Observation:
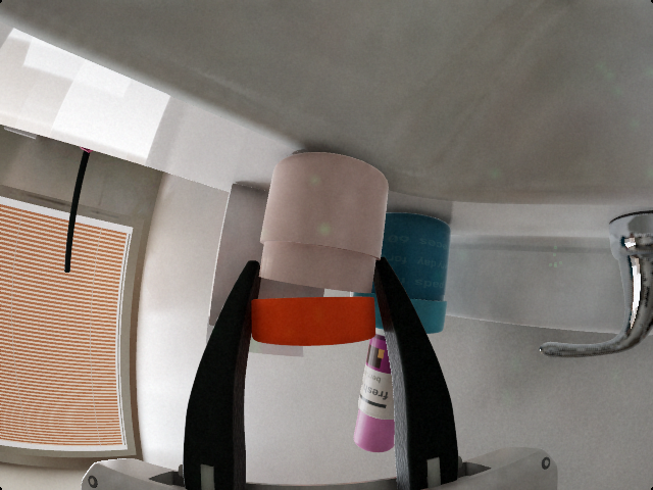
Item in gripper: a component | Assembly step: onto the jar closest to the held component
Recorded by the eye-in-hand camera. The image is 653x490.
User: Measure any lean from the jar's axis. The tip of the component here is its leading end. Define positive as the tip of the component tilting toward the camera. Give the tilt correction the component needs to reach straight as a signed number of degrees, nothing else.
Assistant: 7

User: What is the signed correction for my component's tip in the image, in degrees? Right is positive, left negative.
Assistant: 10°
